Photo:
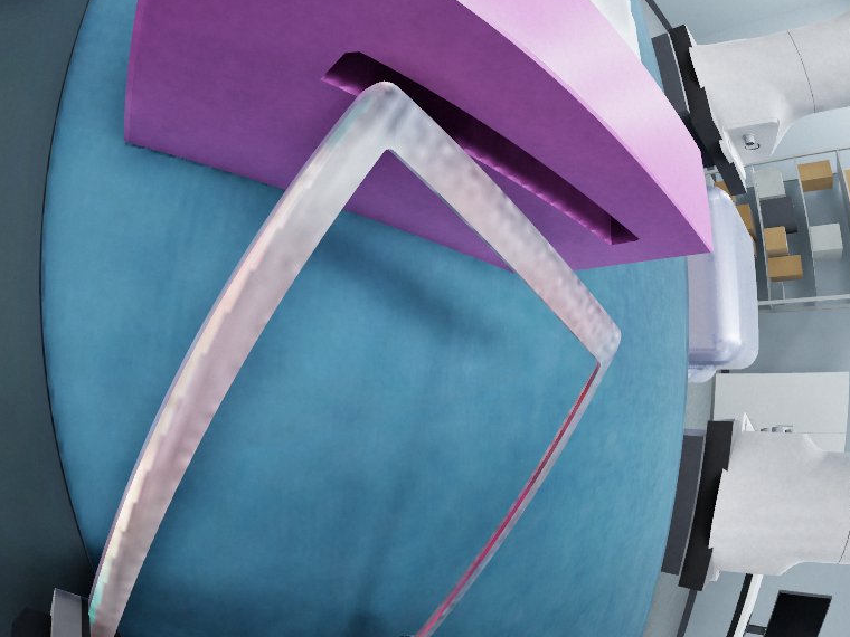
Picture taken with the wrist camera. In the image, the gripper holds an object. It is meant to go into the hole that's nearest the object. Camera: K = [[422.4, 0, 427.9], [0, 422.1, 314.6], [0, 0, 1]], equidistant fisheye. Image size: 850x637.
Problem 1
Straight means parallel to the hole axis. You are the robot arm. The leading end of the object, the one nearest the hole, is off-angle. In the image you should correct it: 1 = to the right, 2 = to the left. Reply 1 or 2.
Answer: 2

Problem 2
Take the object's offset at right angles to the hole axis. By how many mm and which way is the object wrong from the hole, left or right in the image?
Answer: 1.9 mm right

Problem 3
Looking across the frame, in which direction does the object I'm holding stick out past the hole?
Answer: To the right.
